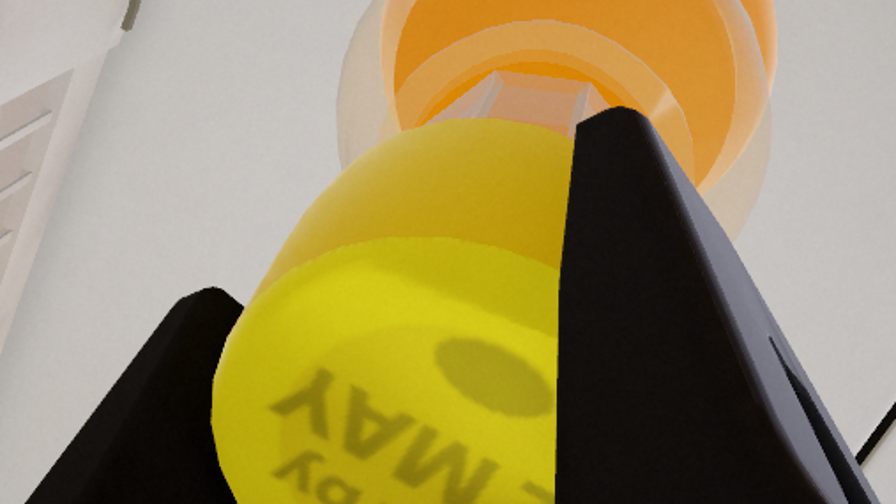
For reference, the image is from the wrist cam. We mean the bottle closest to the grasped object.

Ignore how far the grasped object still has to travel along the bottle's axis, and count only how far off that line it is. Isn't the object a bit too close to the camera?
Yes
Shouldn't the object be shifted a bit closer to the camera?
No
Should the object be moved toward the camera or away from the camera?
away from the camera
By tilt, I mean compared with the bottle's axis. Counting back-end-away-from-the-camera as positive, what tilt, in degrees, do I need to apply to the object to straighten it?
-4.5 degrees
